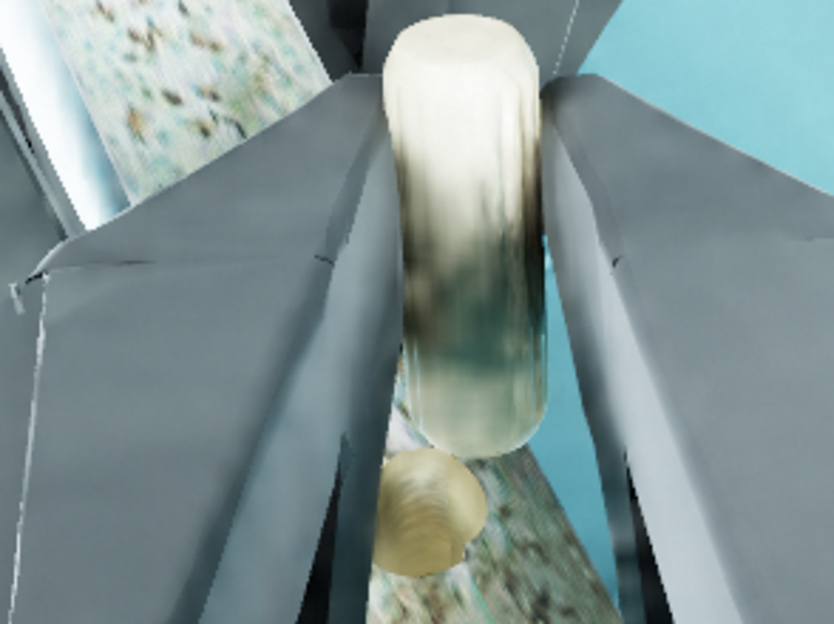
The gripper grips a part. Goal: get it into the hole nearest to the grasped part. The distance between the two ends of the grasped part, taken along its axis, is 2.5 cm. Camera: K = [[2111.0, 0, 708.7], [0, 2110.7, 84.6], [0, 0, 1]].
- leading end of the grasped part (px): (479, 428)
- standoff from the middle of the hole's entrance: 8.7 mm
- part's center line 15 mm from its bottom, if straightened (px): (474, 286)
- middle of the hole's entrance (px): (420, 511)
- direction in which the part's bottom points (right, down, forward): [-0.01, 0.89, 0.46]

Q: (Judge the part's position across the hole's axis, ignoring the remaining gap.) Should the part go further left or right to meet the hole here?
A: left

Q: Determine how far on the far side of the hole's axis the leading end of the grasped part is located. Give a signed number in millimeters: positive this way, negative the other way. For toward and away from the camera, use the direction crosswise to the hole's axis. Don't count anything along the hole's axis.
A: 0.5
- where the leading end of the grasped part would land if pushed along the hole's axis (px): (482, 498)

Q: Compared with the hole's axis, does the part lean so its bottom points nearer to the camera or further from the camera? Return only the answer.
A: nearer

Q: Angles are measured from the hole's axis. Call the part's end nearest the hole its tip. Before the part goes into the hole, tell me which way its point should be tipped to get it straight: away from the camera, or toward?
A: Away
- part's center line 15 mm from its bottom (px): (467, 199)
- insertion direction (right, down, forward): [-0.07, 0.61, 0.79]
